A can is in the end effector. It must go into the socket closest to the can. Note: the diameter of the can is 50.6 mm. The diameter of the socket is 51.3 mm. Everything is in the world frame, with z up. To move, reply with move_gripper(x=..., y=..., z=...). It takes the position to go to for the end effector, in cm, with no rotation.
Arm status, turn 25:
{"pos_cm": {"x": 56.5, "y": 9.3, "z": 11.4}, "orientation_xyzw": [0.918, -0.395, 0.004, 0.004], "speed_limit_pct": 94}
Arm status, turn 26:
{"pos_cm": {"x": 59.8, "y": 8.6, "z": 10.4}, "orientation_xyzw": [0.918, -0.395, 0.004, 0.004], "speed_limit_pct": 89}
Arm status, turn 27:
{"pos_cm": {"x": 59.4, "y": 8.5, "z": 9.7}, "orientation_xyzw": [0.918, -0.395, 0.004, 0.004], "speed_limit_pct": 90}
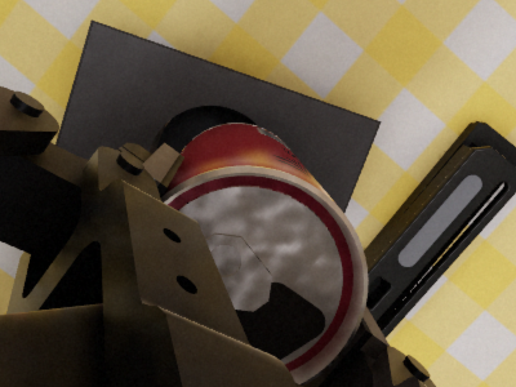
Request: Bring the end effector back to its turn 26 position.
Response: move_gripper(x=59.8, y=8.6, z=10.4)

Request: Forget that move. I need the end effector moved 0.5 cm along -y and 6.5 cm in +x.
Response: move_gripper(x=65.9, y=8.0, z=9.7)
